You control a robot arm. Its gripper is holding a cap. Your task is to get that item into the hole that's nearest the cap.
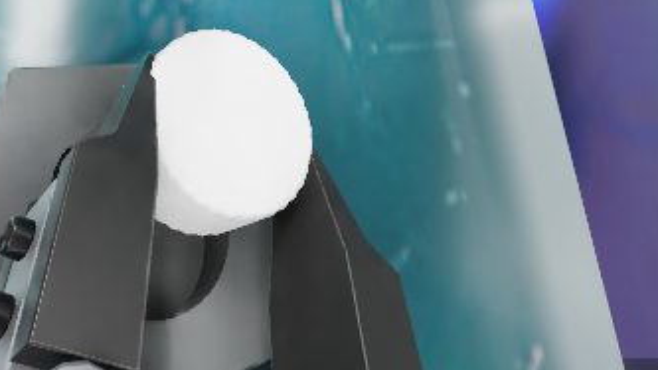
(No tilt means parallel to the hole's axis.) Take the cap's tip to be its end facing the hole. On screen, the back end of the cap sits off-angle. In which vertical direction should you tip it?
Up
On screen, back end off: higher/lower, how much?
Lower, 4.3°
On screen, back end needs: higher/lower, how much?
Higher, 4.3°
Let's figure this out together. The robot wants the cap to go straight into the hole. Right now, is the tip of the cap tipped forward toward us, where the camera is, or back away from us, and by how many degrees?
Back away from us, 7.3 degrees.
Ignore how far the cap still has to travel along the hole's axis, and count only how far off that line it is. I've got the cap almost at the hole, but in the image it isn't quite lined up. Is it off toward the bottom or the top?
top
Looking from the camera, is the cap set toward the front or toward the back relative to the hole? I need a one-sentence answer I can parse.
It is set toward the back.
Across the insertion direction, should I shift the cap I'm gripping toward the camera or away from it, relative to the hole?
I should shift it toward the camera.
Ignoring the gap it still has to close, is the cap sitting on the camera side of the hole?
No
